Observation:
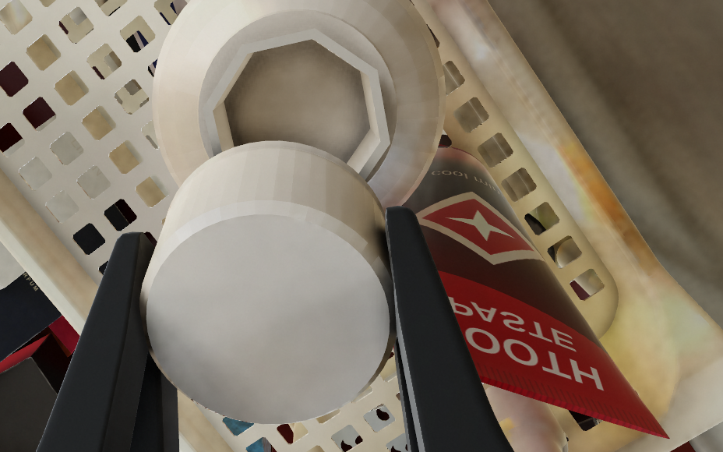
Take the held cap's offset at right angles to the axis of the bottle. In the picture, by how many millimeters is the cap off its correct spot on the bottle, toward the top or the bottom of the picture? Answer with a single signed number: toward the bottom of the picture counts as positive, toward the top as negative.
+18 mm

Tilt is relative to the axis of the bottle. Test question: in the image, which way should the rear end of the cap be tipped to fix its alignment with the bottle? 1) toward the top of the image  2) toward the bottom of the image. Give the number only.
1

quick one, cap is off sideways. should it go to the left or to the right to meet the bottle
to the right

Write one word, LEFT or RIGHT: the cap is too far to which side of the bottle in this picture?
LEFT

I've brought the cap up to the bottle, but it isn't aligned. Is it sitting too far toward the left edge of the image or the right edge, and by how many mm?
The left edge, 3 mm
